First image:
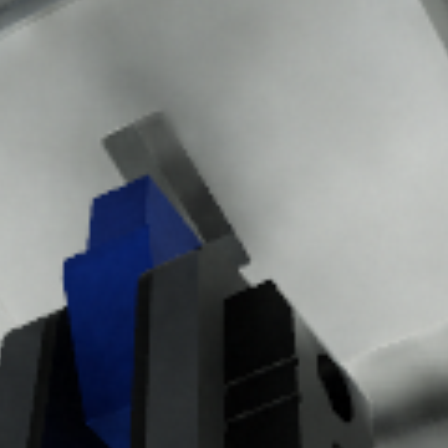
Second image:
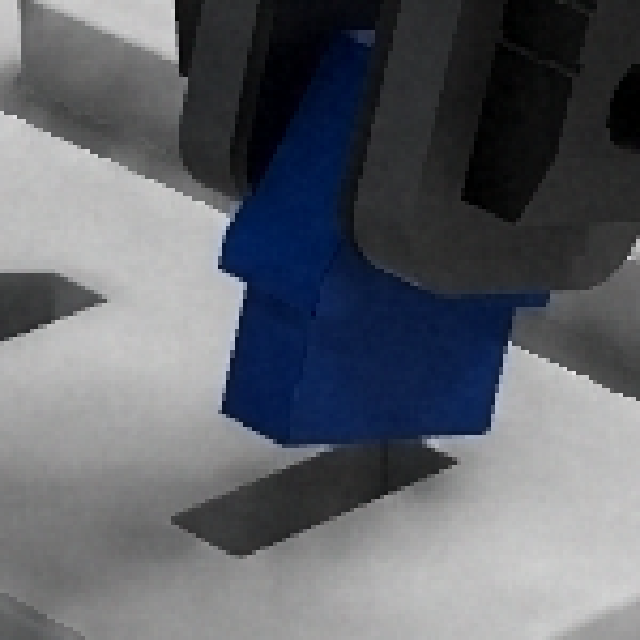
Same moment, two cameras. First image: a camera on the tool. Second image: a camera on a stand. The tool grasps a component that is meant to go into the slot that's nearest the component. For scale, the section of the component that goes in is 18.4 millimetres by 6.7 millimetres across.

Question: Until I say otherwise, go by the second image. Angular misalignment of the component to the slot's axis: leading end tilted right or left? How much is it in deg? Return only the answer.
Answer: 13° left
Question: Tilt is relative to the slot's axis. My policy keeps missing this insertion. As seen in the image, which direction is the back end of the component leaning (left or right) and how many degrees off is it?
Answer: Right, 13 degrees
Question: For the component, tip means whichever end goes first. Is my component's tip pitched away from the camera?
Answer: No.
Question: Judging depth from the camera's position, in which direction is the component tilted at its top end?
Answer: Away from the camera's position
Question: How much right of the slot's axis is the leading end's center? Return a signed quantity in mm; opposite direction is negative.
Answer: 2.8
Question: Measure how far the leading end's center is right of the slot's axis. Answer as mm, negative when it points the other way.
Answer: 2.8
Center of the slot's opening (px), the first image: (176, 201)
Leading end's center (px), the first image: (167, 246)
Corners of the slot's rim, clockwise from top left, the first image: (98, 139), (160, 109), (252, 262), (191, 289)
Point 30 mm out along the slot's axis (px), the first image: (119, 351)
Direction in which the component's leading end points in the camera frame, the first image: [0.03, -0.67, 0.74]
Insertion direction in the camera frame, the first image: [0.16, -0.45, 0.88]
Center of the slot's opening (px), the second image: (314, 489)
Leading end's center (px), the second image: (355, 423)
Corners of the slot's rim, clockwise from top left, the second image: (164, 518), (385, 424), (461, 460), (239, 557)
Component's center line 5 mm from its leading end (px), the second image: (370, 351)
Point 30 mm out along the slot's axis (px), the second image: (303, 72)
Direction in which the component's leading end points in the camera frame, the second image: [-0.21, 0.95, 0.23]
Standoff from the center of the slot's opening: 4.6 mm
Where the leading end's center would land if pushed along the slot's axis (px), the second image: (356, 485)
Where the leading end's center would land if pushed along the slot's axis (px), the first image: (174, 225)
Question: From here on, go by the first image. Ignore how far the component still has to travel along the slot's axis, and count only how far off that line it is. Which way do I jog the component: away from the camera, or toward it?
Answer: toward
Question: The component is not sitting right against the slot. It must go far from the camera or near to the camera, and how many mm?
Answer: Near to the camera, by 2.8 mm.
